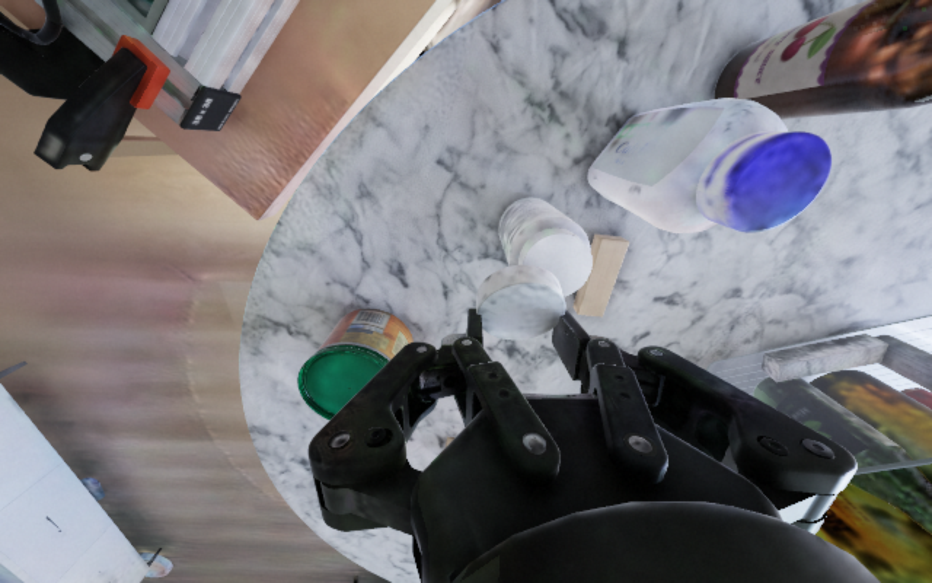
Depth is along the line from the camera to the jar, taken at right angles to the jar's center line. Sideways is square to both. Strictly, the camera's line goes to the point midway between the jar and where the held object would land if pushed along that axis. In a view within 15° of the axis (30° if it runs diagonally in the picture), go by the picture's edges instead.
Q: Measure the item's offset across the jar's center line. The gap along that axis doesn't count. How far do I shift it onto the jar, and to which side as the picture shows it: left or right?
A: 27 mm to the right
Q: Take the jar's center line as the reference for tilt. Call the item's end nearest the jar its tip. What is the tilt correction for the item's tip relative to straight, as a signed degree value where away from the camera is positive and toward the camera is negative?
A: +16.2°
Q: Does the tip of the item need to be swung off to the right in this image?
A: No.
